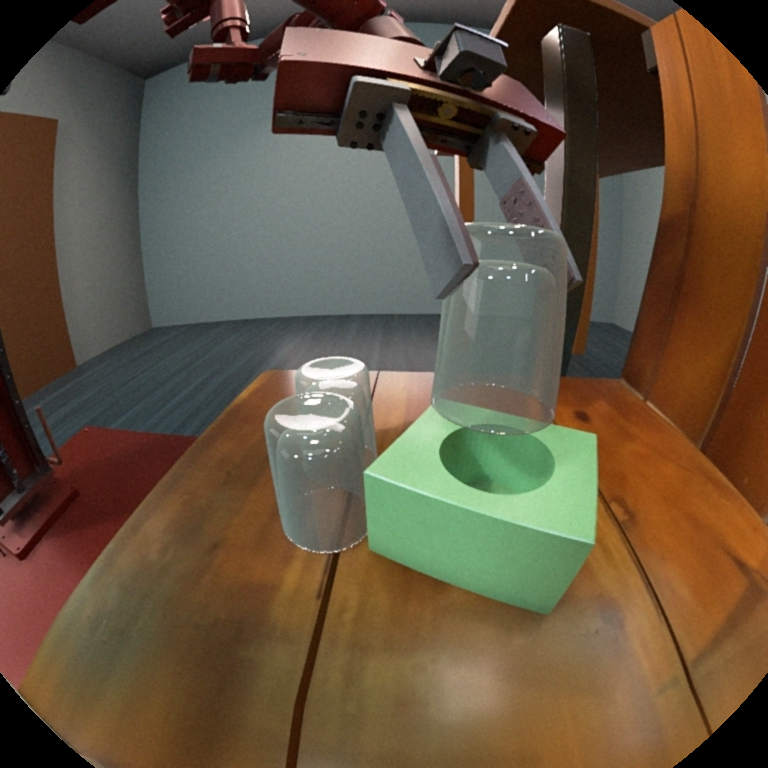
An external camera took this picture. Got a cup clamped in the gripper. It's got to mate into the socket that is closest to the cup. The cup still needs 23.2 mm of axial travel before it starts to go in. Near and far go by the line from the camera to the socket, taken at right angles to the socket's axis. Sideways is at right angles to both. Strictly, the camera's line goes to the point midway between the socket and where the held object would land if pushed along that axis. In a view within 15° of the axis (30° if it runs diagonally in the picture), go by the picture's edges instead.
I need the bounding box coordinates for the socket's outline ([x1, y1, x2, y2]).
[439, 423, 555, 494]
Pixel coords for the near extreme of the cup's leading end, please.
(486, 434)
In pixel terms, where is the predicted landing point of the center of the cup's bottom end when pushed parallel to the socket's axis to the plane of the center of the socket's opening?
(485, 454)
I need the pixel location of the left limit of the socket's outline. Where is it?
(440, 444)
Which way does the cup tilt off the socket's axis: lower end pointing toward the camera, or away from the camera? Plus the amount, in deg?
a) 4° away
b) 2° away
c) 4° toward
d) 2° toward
c
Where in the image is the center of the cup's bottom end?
(492, 406)
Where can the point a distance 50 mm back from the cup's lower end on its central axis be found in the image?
(507, 275)
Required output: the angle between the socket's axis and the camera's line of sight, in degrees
55°
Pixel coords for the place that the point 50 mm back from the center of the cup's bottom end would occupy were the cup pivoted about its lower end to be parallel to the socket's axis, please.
(506, 275)
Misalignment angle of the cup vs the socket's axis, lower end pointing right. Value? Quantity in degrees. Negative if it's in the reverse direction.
0
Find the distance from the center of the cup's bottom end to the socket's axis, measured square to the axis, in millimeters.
5.8 mm
